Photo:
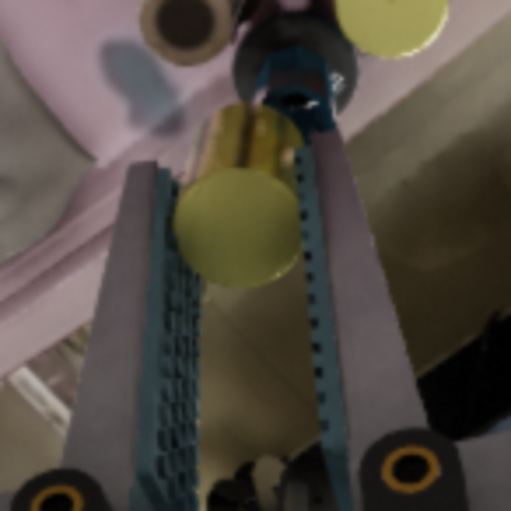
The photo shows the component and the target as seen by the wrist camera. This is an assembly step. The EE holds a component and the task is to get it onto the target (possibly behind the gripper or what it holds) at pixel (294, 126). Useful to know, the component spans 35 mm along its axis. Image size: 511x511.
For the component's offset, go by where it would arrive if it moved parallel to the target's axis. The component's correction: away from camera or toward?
Toward the camera.
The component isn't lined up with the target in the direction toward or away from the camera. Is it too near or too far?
Too far
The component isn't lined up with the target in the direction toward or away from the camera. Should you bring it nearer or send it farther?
Nearer
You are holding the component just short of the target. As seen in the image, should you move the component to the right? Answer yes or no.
Yes
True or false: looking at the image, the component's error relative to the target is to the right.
False
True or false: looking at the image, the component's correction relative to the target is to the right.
True
